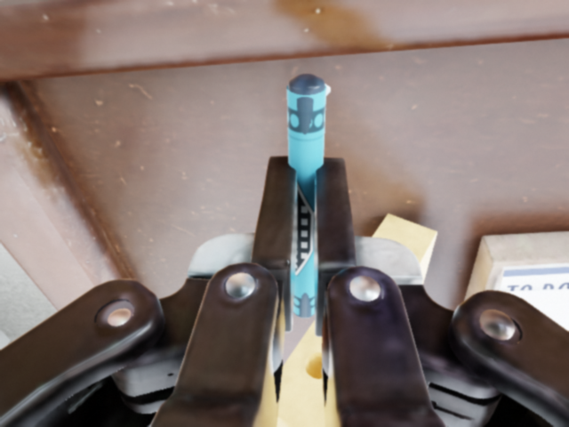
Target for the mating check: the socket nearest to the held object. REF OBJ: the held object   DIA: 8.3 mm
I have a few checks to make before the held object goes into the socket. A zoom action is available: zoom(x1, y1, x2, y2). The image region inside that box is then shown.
zoom(200, 237, 390, 427)
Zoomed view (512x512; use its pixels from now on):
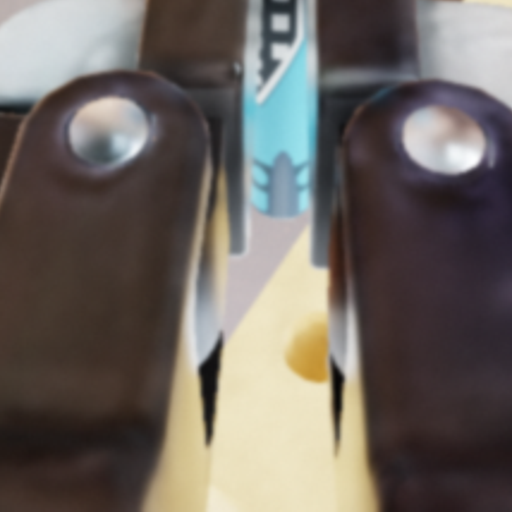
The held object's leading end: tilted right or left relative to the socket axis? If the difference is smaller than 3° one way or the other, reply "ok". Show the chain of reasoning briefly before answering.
Leading end at [281, 201]
30 mm back along its center line: [283, 16]
If it were straight, that would be at [274, 31]
The difference has a component of 8.6 px right
At about 9.87 px/mm, that's 8.6 / 9.87 = 0.9 mm
Its tail end leans asin(0.9 / 30) = 2° that way, so its leading end points left
Final answer: ok
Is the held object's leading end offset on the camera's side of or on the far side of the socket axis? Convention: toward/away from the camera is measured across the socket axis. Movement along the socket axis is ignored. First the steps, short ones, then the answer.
Leading end at [281, 201], socket at [319, 346]
Gap along the axis ≈ 29.3 mm
Pushed straight in, it lands at [286, 322]
Its miss has a component of 23.4 px away from the camera
Scale that way ≈ 6.95 px/mm
Offset = 23.4 / 6.95 = 3.4 mm
Final answer: far side
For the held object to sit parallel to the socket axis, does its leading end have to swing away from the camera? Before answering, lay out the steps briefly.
Leading end at [281, 201]
30 mm back along its center line: [283, 16]
If it were straight, that would be at [274, 31]
The difference has a component of 16.3 px away from the camera
At about 7.31 px/mm, that's 16.3 / 7.31 = 2.2 mm
Its tail end leans asin(2.2 / 30) = 4° that way, so its leading end points towards the camera
Final answer: yes
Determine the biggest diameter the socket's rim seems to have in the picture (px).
75 px
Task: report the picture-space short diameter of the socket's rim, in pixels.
71 px
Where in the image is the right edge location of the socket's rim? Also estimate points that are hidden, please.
[356, 346]
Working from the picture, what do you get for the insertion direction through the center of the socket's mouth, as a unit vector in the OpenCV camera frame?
[0.06, 0.73, 0.68]
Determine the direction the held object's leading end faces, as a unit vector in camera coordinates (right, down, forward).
[0.02, 0.78, 0.63]
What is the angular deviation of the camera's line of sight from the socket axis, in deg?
27°
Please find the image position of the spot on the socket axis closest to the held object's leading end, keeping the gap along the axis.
[319, 225]
